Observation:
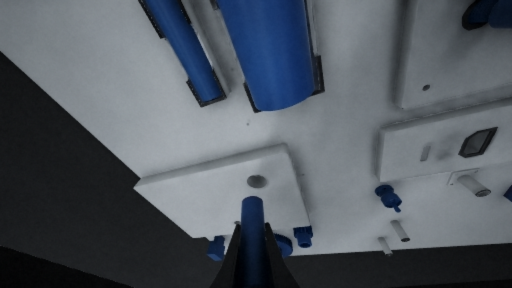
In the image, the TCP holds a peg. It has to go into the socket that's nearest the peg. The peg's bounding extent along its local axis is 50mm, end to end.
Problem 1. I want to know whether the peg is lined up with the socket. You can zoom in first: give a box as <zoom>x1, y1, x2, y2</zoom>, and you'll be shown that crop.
<zoom>150, 108, 330, 288</zoom>
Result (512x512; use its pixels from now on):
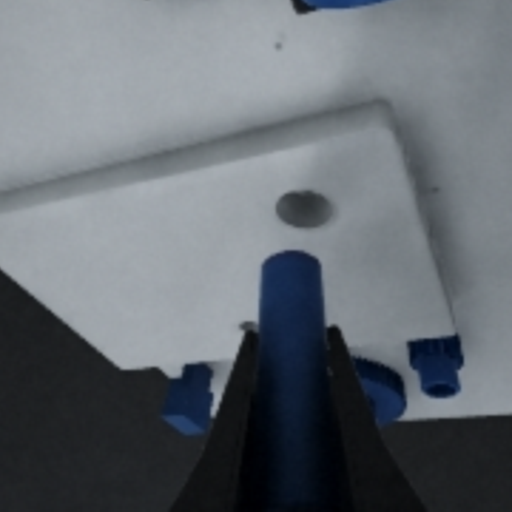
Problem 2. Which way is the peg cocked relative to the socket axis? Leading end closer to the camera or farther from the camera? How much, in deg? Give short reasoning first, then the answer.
Leading end at [291, 268]
30 mm back along its center line: [294, 393]
If it were straight, that would be at [278, 394]
The difference has a component of 1.6 px closer to the camera
At about 2.04 px/mm, that's 1.6 / 2.04 = 0.8 mm
Its back end leans asin(0.8 / 30) = 2° that way, so its leading end points farther from the camera
Final answer: 2° farther
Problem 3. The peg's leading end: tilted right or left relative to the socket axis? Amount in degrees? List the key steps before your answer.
Leading end at [291, 268]
30 mm back along its center line: [294, 393]
If it were straight, that would be at [278, 394]
The difference has a component of 16.4 px right
At about 4.79 px/mm, that's 16.4 / 4.79 = 3.4 mm
Its back end leans asin(3.4 / 30) = 7° that way, so its leading end points left
Final answer: 7° left
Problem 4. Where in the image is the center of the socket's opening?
[303, 210]
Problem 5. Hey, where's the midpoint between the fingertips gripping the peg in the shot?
[296, 348]
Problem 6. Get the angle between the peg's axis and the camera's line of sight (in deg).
55
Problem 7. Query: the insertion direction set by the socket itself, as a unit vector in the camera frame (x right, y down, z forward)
[0.07, -0.59, 0.81]
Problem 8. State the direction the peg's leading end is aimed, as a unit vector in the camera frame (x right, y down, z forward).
[-0.04, -0.57, 0.82]
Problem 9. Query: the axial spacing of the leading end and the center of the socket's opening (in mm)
19.7
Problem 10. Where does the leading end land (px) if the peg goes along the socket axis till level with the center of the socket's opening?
[297, 209]
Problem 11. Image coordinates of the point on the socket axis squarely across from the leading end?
[298, 268]
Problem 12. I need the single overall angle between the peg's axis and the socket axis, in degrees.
7
